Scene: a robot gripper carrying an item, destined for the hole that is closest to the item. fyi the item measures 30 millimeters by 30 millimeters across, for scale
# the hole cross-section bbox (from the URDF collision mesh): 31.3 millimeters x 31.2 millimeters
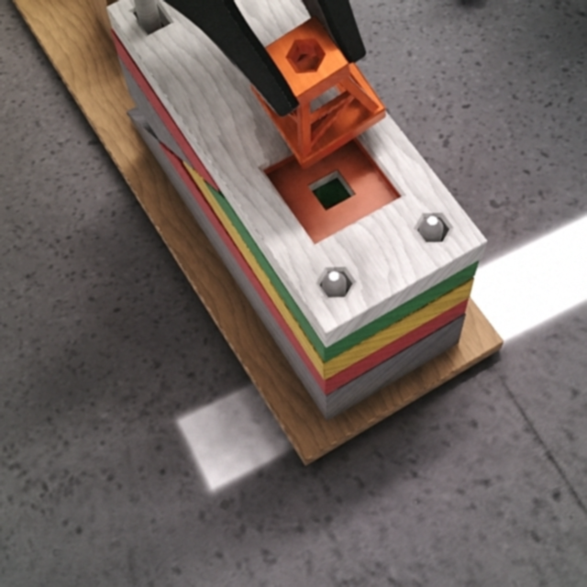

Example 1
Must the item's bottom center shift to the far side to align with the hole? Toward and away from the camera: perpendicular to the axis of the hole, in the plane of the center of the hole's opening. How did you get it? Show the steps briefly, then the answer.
Bottom at [319, 105], hole at [331, 181]
Gap along the axis ≈ 7.4 mm
Pushed straight in, it lands at [319, 118]
Its miss has a component of 62.6 px to the far side
Scale that way ≈ 2.74 px/mm
Offset = 62.6 / 2.74 = 22.8 mm
=> no
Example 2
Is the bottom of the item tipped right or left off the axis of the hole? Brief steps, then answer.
Bottom at [319, 105]
30 mm back along its center line: [309, 70]
If it were straight, that would be at [317, 42]
The difference has a component of 8.4 px left
At about 3.56 px/mm, that's 8.4 / 3.56 = 2.4 mm
Its top leans asin(2.4 / 30) = 5° that way, so its bottom points right
=> right
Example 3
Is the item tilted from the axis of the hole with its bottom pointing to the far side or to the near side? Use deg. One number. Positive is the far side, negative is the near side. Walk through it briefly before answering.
If it were straight, the item would be seen about 35° from end-on
It's seen about 19° from end-on
Its top leans 35 - 19 = 16° to the near side, so its bottom points to the far side
=> 16
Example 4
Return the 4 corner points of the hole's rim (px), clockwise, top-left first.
[259, 167], [348, 120], [404, 195], [313, 245]
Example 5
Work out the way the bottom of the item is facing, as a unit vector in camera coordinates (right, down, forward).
[0.11, 0.15, 0.98]
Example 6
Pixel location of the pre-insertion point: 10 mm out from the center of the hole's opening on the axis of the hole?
[331, 163]
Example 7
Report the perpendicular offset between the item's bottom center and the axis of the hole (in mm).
23.0
